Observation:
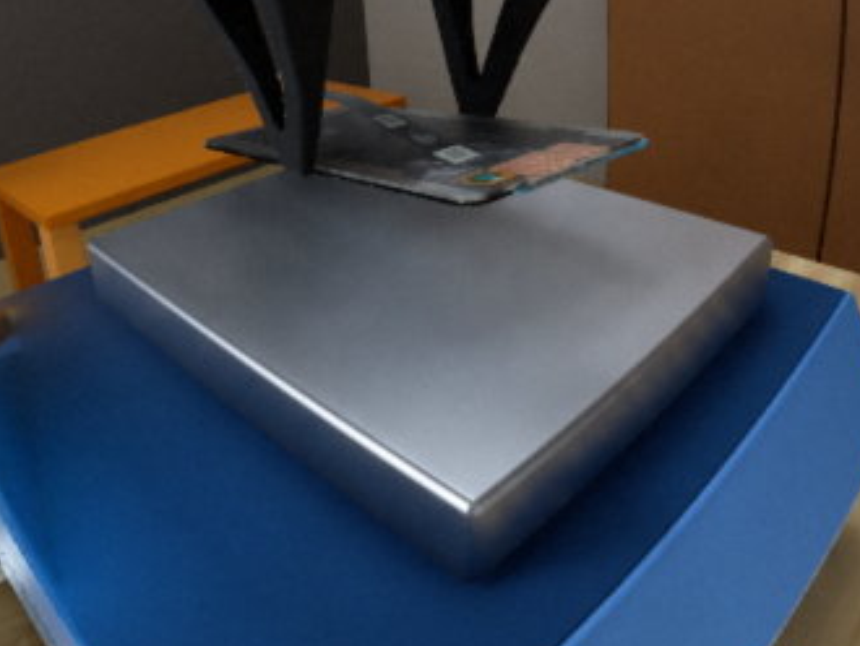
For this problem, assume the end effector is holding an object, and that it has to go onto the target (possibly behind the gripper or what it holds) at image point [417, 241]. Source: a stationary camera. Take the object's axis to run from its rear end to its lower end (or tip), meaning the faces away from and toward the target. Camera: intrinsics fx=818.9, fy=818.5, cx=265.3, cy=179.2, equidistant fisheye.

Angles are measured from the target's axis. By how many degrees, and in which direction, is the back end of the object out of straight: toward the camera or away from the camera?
6°, away from the camera
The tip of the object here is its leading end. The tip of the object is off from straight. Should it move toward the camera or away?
away
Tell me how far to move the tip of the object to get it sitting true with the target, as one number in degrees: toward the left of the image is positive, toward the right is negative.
4°
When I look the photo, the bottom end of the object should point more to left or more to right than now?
left
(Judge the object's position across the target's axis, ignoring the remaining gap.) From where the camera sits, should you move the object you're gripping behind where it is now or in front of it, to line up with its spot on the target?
In front
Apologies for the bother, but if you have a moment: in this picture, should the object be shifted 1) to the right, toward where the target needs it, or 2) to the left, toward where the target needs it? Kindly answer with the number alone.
1
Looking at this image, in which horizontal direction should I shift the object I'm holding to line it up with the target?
To the right.
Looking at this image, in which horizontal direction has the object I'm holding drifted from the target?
To the left.
